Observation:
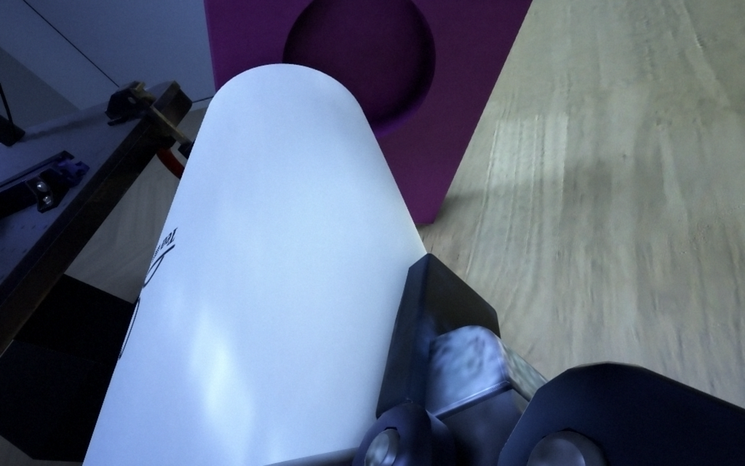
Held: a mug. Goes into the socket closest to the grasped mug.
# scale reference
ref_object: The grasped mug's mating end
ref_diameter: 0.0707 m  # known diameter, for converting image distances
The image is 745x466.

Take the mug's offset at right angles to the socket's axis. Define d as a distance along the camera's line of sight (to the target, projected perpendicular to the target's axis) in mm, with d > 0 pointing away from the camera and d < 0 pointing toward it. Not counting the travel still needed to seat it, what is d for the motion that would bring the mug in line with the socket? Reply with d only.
-10.8

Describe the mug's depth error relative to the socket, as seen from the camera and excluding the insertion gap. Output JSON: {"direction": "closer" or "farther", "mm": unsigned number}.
{"direction": "farther", "mm": 10.8}

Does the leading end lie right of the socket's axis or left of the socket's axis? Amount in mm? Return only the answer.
37.4 mm left

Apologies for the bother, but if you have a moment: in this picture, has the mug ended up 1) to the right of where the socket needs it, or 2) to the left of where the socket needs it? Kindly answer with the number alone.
2

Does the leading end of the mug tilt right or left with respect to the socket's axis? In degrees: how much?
2° right

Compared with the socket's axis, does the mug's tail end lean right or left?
Left

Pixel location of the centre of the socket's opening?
[361, 74]

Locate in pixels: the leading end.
[291, 138]

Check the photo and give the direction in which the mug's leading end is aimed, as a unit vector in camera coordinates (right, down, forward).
[-0.17, -0.77, 0.61]

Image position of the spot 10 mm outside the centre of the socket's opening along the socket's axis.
[365, 84]

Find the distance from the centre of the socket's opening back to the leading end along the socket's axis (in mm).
23.3

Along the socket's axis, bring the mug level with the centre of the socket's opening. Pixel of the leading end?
[289, 112]
